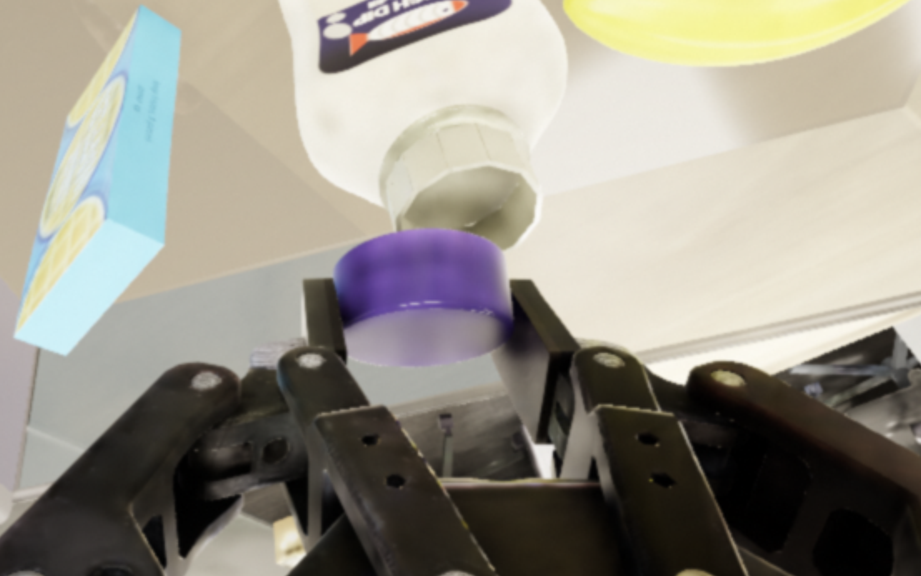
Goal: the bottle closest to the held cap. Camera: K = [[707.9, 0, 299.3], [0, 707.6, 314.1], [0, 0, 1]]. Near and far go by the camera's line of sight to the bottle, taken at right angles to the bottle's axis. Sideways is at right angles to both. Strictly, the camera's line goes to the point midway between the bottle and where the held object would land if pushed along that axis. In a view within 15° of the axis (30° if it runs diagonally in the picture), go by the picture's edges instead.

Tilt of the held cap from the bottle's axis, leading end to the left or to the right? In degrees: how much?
right, 10°

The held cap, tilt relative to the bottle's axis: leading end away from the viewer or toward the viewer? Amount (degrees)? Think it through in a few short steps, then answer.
Leading end at [416, 270]
10 mm back along its center line: [419, 309]
If it were straight, that would be at [424, 302]
The difference has a component of 7.2 px away from the viewer
At about 2.73 px/mm, that's 7.2 / 2.73 = 2.6 mm
Its back end leans asin(2.6 / 10) = 15° that way, so its leading end points toward the viewer
So: toward, 15°

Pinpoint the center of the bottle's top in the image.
[468, 220]

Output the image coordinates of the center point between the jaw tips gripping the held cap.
[412, 313]

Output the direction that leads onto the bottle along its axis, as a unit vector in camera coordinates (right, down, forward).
[-0.08, -0.77, 0.63]

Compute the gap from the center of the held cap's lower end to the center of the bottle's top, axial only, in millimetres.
12.9 mm

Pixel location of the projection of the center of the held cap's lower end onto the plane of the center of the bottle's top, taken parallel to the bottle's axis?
[406, 231]
